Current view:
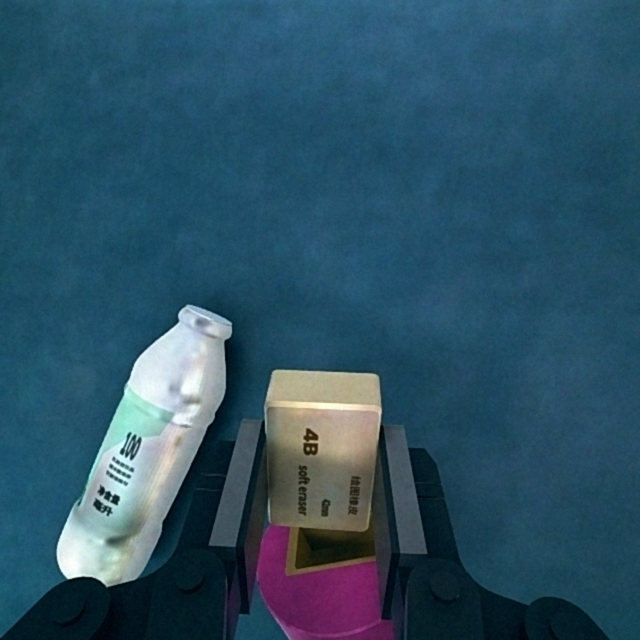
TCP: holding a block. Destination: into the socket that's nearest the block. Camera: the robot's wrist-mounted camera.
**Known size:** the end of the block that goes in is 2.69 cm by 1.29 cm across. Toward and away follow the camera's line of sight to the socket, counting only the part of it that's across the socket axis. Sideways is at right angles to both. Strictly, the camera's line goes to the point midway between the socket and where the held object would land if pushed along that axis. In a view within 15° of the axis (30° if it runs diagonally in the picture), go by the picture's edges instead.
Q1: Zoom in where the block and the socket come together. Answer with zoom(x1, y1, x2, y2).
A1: zoom(190, 310, 520, 640)
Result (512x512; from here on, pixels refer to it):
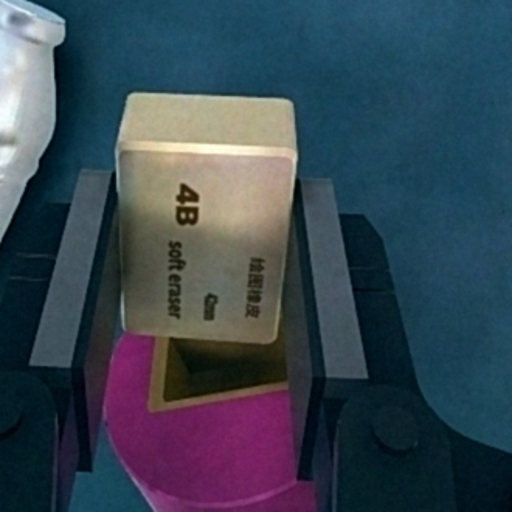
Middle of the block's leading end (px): (201, 312)
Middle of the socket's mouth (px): (234, 355)
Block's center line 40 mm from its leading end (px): (204, 139)
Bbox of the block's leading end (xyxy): [123, 280, 276, 347]
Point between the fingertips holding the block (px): (203, 244)
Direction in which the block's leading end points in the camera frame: [-0.01, 0.86, 0.51]
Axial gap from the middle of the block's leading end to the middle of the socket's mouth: 18.9 mm
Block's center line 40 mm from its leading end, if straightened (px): (115, 146)
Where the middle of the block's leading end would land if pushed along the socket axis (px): (234, 376)
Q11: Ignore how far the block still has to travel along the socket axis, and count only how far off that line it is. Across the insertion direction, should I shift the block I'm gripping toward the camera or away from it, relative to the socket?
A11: I should shift it away from the camera.
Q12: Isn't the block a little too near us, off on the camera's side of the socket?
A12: Yes
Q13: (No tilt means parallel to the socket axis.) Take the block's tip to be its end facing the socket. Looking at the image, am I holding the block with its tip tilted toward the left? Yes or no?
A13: Yes
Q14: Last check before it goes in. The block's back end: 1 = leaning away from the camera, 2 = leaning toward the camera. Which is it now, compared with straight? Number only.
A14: 2
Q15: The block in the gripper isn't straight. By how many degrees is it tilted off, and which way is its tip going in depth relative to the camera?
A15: 9°, tip away from the camera
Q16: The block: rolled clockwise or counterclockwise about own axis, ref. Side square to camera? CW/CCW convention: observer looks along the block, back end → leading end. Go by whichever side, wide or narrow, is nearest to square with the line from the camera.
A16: Clockwise
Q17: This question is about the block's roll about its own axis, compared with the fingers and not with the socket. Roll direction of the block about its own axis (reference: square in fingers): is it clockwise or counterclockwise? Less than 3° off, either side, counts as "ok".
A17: ok
